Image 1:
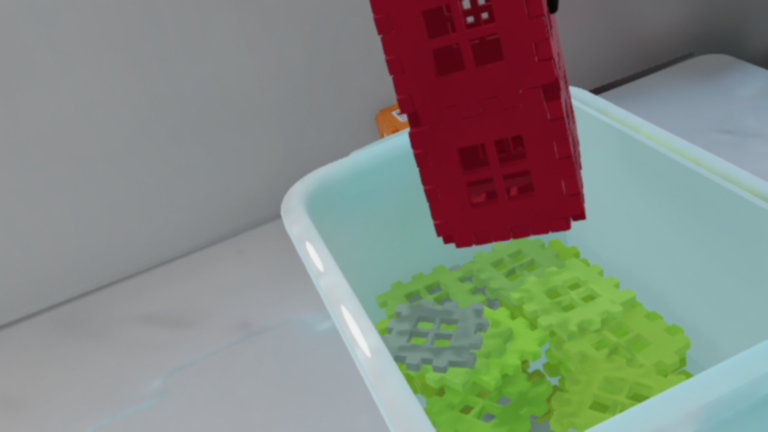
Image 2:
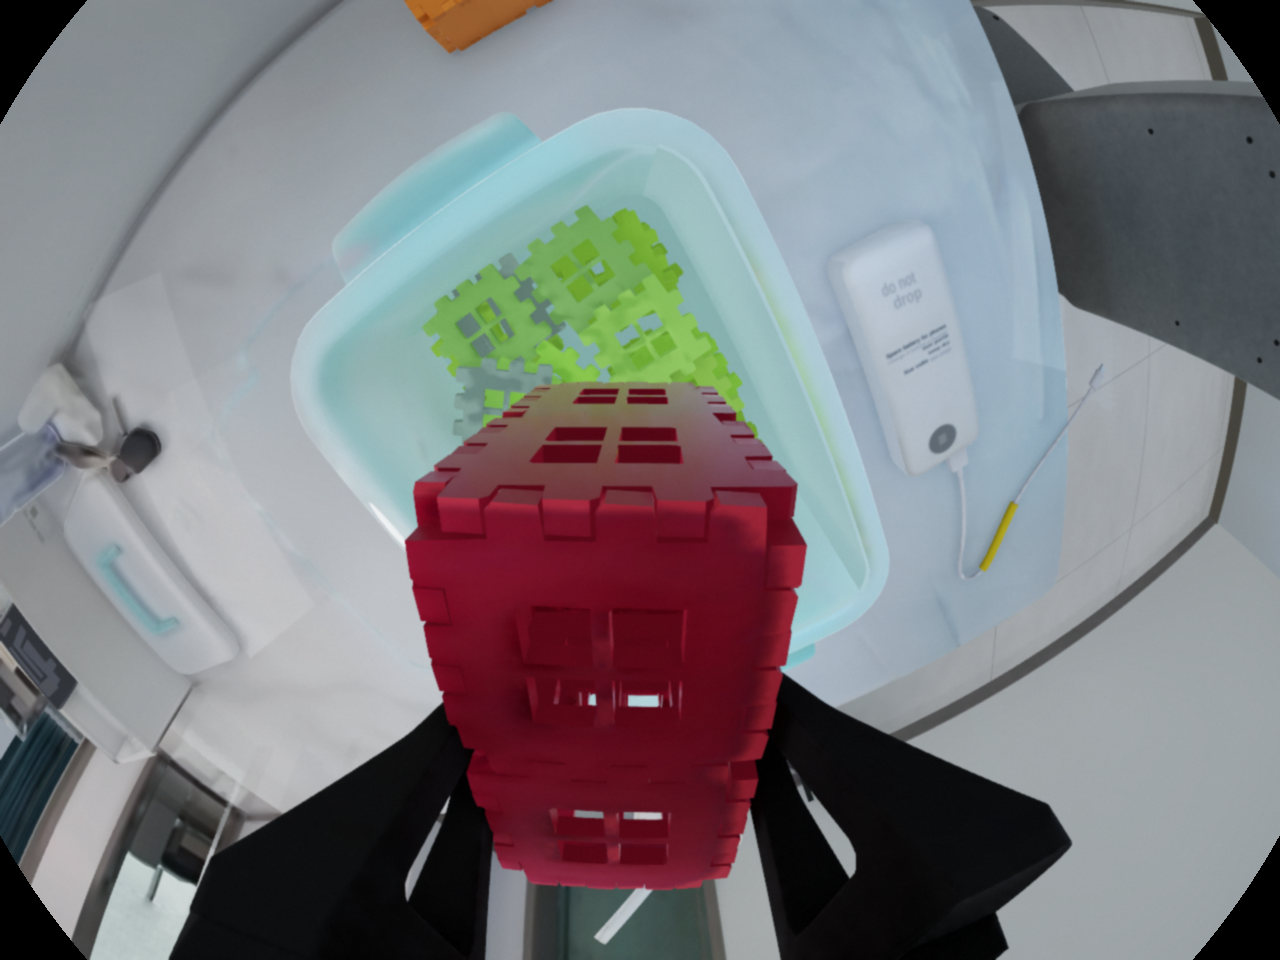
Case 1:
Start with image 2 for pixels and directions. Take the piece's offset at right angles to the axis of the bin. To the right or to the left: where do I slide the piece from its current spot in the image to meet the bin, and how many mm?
To the left, 1.5 mm
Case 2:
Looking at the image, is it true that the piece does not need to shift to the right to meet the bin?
Yes
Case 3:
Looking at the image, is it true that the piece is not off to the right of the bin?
No
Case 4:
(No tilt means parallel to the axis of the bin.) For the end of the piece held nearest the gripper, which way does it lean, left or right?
left
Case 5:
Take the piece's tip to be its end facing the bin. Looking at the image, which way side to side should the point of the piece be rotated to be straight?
Left
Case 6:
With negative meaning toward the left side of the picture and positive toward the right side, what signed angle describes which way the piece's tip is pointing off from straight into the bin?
+3.4°
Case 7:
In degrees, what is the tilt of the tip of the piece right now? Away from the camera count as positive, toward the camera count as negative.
+9.5°
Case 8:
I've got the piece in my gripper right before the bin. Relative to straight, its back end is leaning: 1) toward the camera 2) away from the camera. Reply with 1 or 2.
1
